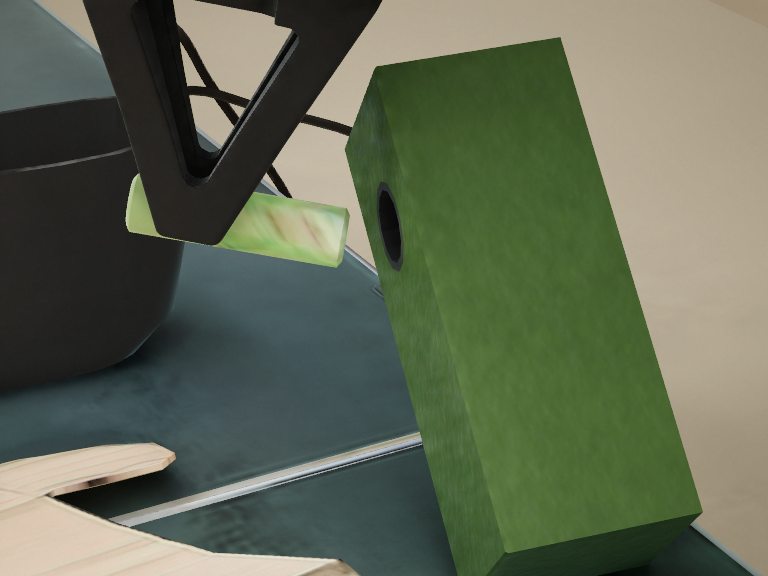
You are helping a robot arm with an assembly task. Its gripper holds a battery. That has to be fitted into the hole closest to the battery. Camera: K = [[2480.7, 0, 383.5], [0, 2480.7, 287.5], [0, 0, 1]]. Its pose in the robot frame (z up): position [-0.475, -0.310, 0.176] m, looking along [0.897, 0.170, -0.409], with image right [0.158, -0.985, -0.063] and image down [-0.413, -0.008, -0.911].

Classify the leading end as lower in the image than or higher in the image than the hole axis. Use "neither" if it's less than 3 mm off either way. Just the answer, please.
neither
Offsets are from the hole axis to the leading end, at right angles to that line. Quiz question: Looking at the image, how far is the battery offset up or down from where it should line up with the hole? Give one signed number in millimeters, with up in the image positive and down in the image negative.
-1.0 mm
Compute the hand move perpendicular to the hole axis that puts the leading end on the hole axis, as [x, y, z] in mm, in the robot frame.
[-3.3, -1.6, 2.7]
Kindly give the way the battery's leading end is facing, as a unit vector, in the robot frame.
[0.08, -0.97, -0.22]
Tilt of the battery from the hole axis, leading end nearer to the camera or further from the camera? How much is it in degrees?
Nearer, 14°
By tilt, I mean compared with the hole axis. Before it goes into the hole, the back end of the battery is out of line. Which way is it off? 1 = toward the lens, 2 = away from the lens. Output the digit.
2
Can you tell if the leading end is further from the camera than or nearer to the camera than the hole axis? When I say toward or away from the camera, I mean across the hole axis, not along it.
Further
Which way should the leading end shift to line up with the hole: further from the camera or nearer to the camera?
Nearer
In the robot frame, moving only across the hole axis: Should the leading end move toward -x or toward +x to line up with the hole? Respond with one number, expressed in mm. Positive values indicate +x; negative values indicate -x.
-3.3
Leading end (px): (345, 238)
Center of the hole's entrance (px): (389, 226)
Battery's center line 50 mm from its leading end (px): (130, 201)
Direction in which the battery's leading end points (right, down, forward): [0.99, 0.17, 0.00]
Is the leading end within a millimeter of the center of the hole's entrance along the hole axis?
No
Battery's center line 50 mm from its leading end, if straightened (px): (131, 276)
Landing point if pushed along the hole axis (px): (385, 231)
